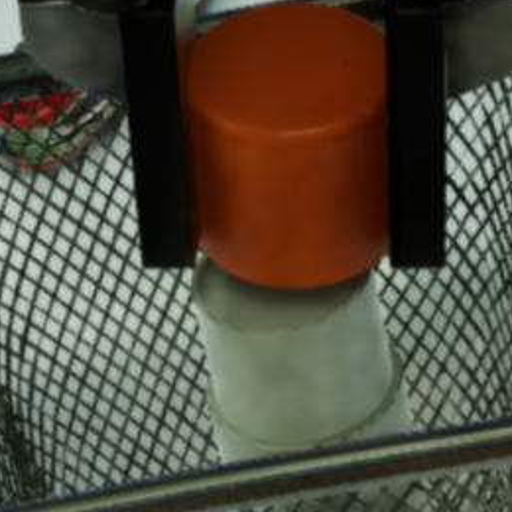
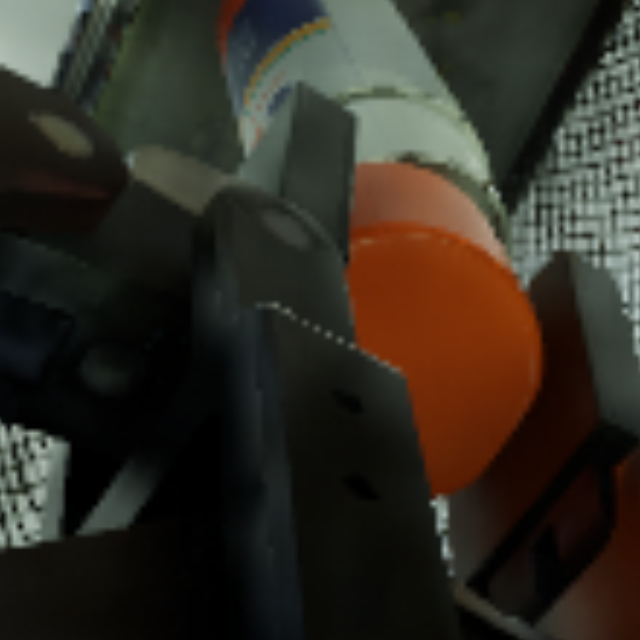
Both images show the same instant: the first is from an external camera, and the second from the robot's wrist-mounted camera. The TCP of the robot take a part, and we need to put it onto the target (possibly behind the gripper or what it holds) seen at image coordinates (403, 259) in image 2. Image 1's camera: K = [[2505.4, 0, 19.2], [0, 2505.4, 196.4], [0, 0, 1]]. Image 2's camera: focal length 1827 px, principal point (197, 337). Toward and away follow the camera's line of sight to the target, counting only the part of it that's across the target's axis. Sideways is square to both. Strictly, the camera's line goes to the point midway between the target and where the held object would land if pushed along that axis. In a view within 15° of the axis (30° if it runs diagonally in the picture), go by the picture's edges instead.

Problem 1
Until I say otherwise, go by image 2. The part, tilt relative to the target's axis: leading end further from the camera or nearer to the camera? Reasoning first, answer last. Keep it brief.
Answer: If it were straight, the part would be seen about 24° from end-on
It's seen about 17° from end-on
Its tail end leans 24 - 17 = 7° nearer to the camera, so its leading end points further from the camera
=> further
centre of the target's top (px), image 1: (280, 272)
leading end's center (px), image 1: (298, 216)
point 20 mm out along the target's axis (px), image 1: (255, 153)
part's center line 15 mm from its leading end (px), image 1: (293, 128)
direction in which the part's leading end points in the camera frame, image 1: [0.12, 0.74, 0.66]
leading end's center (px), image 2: (371, 291)
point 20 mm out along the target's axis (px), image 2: (435, 336)
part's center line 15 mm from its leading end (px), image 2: (384, 336)
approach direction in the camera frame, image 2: [-0.06, -0.41, 0.91]
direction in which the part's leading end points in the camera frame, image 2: [0.01, -0.31, 0.95]
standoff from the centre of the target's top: 6.9 mm
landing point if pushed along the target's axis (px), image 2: (362, 266)
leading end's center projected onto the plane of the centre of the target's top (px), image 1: (306, 256)
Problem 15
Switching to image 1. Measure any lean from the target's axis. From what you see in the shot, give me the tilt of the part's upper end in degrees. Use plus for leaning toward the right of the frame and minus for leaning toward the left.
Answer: 6°
